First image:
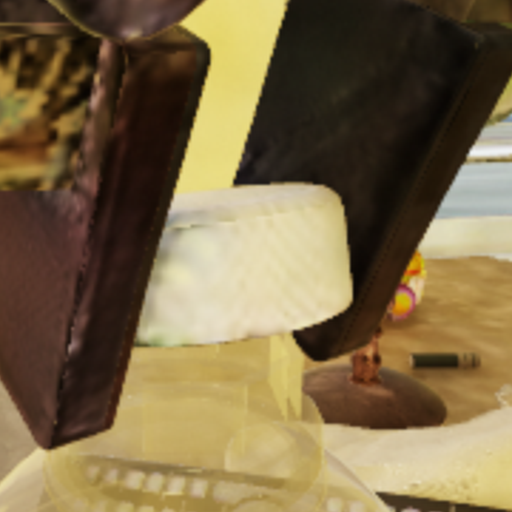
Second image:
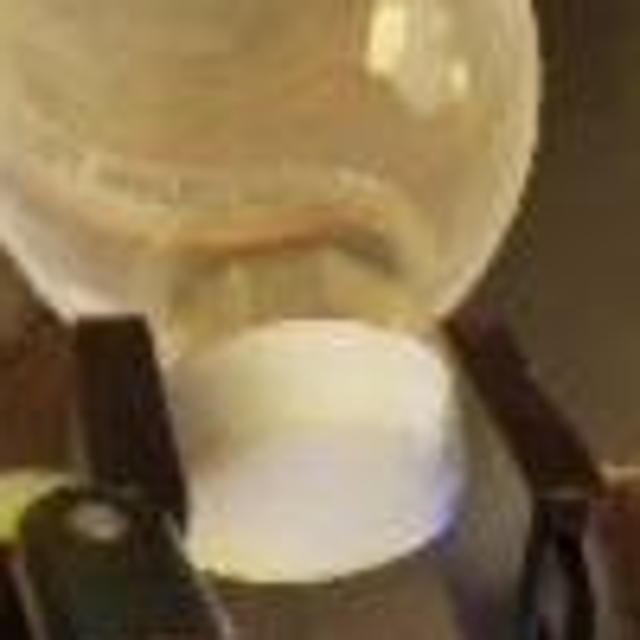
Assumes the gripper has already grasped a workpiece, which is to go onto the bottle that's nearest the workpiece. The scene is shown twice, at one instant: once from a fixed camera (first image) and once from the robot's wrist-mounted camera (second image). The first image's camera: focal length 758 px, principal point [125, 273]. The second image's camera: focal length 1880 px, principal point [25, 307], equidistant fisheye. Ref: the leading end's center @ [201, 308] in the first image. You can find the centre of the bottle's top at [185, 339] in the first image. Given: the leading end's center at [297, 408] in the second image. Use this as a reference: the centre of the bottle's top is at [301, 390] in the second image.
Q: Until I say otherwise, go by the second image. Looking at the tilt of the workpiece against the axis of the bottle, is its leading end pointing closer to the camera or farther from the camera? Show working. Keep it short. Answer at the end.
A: Leading end at [297, 408]
10 mm back along its center line: [308, 505]
If it were straight, that would be at [311, 493]
The difference has a component of 12.9 px farther from the camera
At about 7.18 px/mm, that's 12.9 / 7.18 = 1.8 mm
Its back end leans asin(1.8 / 10) = 10° that way, so its leading end points closer to the camera
Answer: Closer
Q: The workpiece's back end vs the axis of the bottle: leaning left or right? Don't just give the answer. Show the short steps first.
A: Leading end at [297, 408]
10 mm back along its center line: [308, 505]
If it were straight, that would be at [311, 493]
The difference has a component of 4.9 px left
At about 11.45 px/mm, that's 4.9 / 11.45 = 0.4 mm
Its back end leans asin(0.4 / 10) = 2° that way, so its leading end points right
Answer: Left
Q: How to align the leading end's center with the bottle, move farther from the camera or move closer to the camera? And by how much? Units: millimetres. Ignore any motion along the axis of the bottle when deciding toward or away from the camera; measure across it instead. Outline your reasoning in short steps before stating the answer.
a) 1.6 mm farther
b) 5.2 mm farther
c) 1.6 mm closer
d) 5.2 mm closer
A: The second image: leading end at [297, 408], bottle at [301, 390]
The first image: leading end at [201, 308], bottle at [185, 339]
Let g be the gap along the axis, d the offset away from the second image's camera, and s the offset to the right in the second image
s ≈ -0.6 mm
In the second image it looks 1.6 mm out along the axis: 0.74 g + 0.67 d = 1.6
In the first image it looks 1.6 mm across the axis (right is positive): -0.77 d - 0.64 s = 1.6
Solving: g = 3.6 mm, d = -1.6 mm
Answer: a
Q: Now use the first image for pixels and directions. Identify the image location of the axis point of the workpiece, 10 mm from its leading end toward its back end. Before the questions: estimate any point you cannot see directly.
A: [191, 209]
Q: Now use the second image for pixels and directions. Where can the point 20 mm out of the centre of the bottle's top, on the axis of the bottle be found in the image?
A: [329, 561]
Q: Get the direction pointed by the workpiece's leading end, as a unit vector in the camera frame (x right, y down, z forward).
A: [-0.02, -0.82, 0.57]
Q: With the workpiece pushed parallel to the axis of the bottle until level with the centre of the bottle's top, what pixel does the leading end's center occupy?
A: [293, 379]
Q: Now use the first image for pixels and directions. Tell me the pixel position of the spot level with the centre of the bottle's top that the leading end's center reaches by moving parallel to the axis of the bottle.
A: [200, 342]
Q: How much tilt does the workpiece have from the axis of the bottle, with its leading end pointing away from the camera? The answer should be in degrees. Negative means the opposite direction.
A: -8
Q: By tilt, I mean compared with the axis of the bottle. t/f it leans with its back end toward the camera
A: false
